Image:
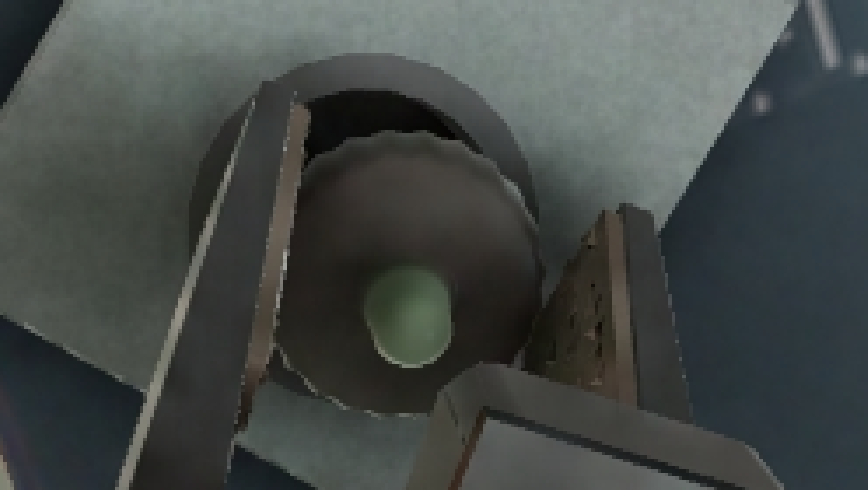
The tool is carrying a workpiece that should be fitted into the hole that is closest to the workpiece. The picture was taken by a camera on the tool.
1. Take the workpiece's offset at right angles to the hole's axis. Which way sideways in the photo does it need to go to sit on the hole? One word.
left
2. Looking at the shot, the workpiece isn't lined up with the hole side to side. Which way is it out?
Right
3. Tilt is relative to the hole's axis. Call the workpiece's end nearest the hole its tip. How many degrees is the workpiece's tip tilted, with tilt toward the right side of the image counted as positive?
5°
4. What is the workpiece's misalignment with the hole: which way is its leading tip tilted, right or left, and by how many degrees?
Right, 5 degrees
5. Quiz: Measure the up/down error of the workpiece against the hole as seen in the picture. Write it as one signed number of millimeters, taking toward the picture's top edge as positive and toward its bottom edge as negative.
-3.6 mm
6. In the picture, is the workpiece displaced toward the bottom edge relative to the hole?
Yes
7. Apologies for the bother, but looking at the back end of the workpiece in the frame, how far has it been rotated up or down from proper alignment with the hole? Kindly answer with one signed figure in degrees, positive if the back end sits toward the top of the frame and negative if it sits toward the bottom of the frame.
-11°
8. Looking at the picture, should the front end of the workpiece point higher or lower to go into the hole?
lower
